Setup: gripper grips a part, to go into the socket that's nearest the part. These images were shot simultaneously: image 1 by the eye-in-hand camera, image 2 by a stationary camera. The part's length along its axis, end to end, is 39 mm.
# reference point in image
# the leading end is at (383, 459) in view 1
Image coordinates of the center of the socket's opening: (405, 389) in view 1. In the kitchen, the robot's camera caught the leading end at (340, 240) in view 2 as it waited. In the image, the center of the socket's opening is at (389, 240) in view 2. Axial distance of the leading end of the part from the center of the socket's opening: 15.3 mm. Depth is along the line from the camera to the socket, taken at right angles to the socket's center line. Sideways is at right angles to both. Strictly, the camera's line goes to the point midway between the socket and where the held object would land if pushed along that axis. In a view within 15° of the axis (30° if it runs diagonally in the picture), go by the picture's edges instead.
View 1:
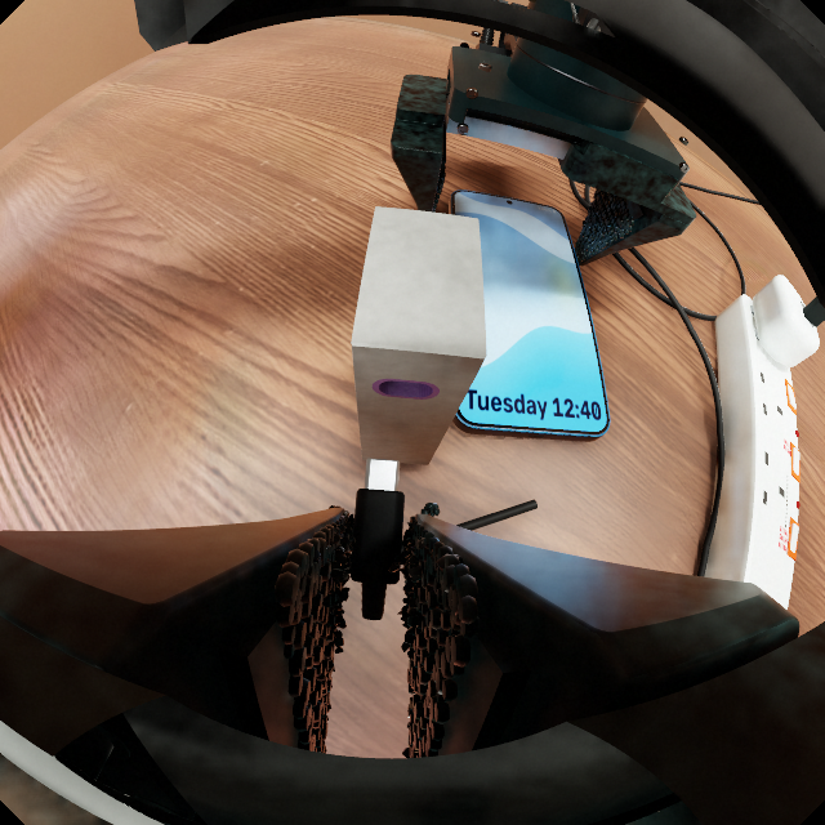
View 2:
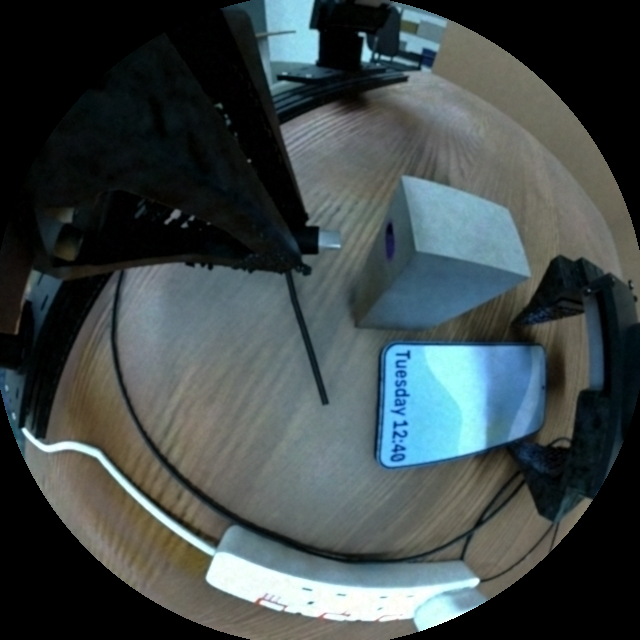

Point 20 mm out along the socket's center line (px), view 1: (400, 471)
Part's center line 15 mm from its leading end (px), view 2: (299, 240)
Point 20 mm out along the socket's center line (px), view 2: (328, 233)
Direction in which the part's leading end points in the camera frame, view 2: [1.00, 0.03, -0.08]
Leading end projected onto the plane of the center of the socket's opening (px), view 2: (381, 244)
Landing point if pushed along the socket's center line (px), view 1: (388, 402)
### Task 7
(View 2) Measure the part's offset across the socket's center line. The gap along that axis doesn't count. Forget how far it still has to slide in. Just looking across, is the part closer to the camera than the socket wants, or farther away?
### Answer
farther away
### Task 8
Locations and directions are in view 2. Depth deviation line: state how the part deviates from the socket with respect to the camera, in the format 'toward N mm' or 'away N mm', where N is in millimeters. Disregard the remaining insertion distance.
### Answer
away 9 mm
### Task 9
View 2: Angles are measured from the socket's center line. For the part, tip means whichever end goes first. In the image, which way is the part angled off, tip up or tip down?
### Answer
Tip up
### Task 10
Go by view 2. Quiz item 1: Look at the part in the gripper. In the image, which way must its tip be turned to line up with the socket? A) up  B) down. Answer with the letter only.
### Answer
B
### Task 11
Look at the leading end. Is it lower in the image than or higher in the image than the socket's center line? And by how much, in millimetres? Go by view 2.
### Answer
Lower, 2 mm
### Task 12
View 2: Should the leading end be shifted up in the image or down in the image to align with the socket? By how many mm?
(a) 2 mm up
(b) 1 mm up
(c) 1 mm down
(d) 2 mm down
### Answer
a
